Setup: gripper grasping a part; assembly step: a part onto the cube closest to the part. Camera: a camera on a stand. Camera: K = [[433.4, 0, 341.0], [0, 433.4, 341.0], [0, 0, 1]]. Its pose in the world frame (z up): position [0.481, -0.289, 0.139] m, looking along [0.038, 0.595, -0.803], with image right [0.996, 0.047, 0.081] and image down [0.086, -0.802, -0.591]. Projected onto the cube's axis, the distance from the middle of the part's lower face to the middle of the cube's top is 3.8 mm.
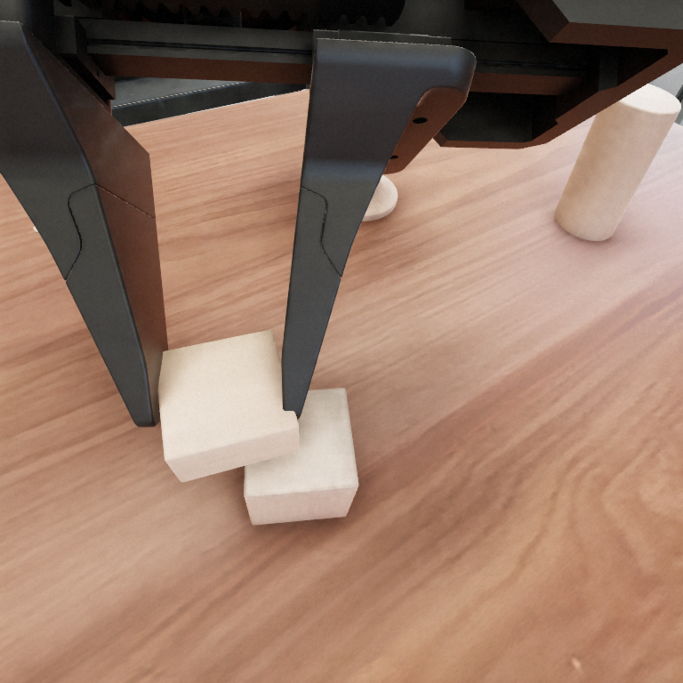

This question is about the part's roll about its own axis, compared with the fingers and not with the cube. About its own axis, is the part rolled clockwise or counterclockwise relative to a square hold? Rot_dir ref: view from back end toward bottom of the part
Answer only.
counterclockwise

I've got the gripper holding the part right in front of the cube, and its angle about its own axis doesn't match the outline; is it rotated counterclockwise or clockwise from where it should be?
It's rotated 11.7° counterclockwise from where it should be.

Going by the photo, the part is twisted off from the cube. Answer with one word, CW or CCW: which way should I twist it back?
CW

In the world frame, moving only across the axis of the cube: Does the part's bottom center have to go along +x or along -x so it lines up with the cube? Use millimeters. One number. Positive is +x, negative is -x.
17.9

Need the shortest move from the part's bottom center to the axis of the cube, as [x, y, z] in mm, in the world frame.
[17.9, -2.6, 0.0]

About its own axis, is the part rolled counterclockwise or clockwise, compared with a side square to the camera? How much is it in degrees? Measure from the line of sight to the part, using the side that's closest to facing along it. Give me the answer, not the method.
4.3 deg clockwise

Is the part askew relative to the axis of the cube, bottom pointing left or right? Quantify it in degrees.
0.3 deg right

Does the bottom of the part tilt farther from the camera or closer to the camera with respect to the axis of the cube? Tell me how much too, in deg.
1.0 deg farther

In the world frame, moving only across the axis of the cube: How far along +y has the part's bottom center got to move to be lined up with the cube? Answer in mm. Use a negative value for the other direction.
-2.6

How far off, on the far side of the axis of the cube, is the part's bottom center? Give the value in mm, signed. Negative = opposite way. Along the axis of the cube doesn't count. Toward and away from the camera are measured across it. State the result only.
7.3

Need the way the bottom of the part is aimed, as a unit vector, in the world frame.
[0.00, 0.02, -1.00]

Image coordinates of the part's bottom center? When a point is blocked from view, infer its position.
(232, 416)

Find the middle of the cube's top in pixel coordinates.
(299, 436)

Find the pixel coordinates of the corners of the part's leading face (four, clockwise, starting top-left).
(169, 383), (274, 360), (299, 451), (180, 484)

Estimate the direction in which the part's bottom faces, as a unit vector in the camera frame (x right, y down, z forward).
[-0.08, 0.58, 0.81]

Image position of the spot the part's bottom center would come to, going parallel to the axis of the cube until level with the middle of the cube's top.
(233, 422)

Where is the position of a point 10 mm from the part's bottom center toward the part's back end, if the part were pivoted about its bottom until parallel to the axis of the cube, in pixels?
(227, 397)
